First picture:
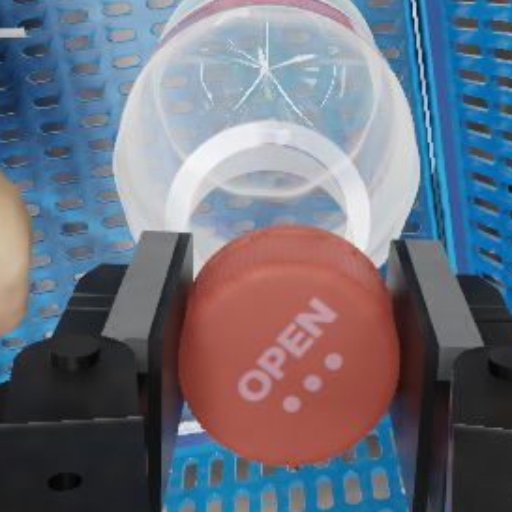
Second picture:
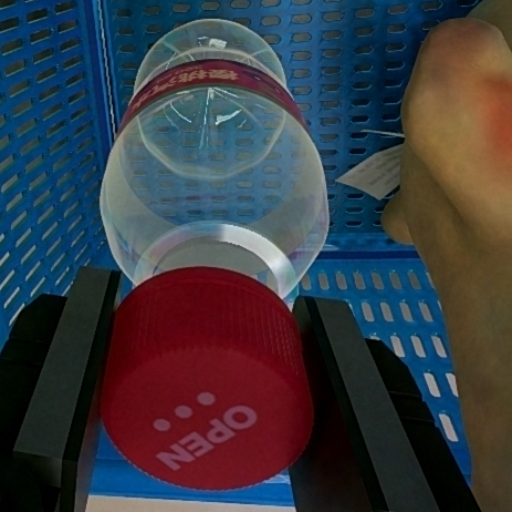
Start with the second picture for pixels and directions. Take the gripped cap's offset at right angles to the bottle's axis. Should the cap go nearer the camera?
No
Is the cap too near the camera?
Yes
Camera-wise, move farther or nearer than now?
Farther
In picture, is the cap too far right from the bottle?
No
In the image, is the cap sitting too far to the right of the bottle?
No
